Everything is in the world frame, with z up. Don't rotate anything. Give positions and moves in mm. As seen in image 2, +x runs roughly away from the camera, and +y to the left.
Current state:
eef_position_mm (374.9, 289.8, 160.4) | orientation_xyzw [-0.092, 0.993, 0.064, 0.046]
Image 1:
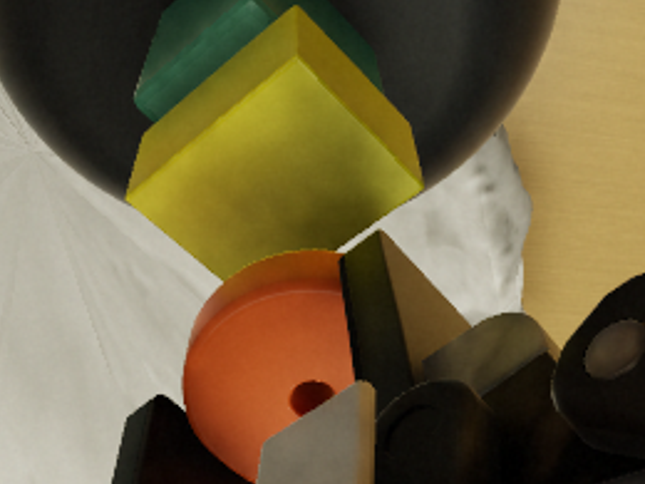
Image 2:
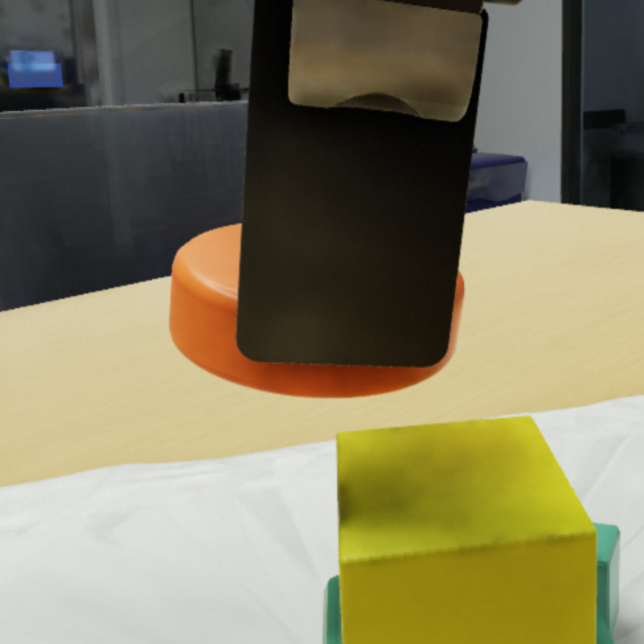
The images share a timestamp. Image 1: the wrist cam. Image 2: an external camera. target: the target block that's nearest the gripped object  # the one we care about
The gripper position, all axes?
(374.9, 289.8, 160.4)
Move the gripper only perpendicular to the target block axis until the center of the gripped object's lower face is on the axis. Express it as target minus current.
(-3.7, -17.3, 0.0)
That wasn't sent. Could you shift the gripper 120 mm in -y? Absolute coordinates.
(374.9, 169.8, 160.4)
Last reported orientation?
[-0.092, 0.993, 0.064, 0.046]
